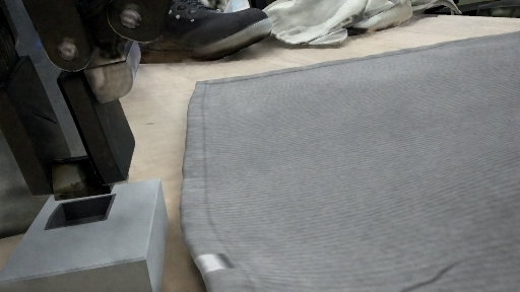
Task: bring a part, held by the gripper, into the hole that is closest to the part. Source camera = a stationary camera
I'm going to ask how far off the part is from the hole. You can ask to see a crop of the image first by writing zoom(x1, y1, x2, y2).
zoom(0, 100, 190, 290)
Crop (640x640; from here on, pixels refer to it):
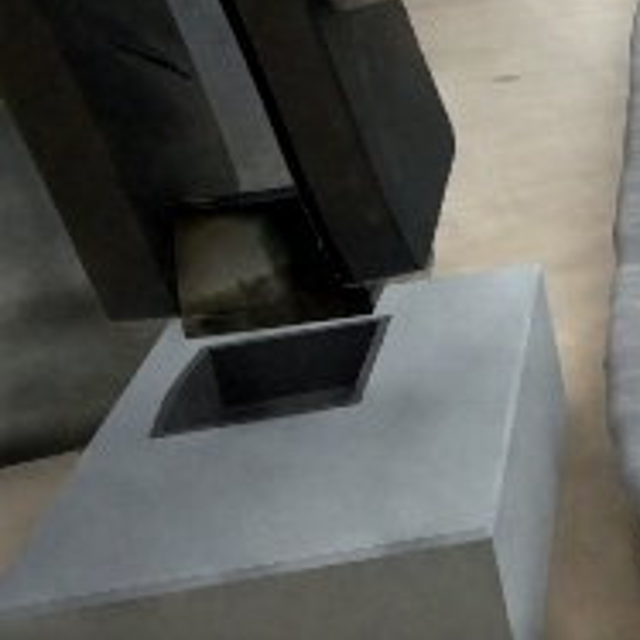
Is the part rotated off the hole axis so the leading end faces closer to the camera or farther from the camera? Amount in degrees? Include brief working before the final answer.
If it were straight, the part would be seen about 73° from end-on
It's seen about 73° from end-on
Its upper end leans 73 - 73 = 0°
So: 0 degrees
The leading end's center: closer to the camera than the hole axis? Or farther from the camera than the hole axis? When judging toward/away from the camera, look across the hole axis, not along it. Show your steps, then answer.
Leading end at (298, 289), hole at (272, 374)
Gap along the axis ≈ 12.7 mm
Pushed straight in, it lands at (327, 414)
Its miss has a component of 53.1 px closer to the camera
Scale that way ≈ 3.48 px/mm
Offset = 53.1 / 3.48 = 15.3 mm
So: closer
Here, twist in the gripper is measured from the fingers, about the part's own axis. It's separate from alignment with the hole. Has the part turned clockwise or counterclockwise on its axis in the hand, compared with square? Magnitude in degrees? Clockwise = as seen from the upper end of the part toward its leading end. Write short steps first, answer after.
Across its leading end, its midline runs from (204, 302) to (392, 277)
Square in the fingers, that would run from (207, 298) to (390, 280)
So it's rolled about 6° counterclockwise
So: counterclockwise, 6 degrees
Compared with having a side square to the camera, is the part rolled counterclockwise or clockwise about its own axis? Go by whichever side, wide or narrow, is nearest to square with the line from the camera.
clockwise
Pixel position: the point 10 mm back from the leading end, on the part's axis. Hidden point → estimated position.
(277, 187)
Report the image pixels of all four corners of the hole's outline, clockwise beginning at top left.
(203, 349), (380, 320), (349, 401), (152, 433)
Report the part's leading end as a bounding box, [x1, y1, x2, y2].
[174, 242, 410, 343]
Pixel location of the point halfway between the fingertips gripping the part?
(292, 237)
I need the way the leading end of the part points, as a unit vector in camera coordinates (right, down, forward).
[0.12, 0.95, 0.28]
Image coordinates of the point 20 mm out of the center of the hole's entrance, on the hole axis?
(227, 186)
